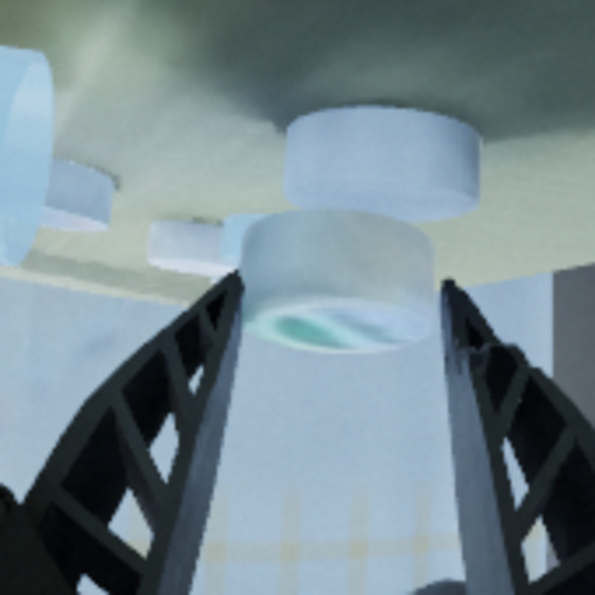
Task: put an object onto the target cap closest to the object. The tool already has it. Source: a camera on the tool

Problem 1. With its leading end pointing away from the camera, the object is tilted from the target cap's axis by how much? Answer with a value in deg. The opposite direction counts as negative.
+14
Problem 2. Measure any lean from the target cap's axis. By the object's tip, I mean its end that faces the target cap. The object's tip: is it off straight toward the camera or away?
Away, by 14°.
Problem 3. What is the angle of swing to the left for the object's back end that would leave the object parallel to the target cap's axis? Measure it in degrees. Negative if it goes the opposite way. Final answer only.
+1
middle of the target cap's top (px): [380, 206]
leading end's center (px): [338, 247]
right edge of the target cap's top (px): [478, 210]
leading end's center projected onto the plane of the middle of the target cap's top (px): [340, 204]
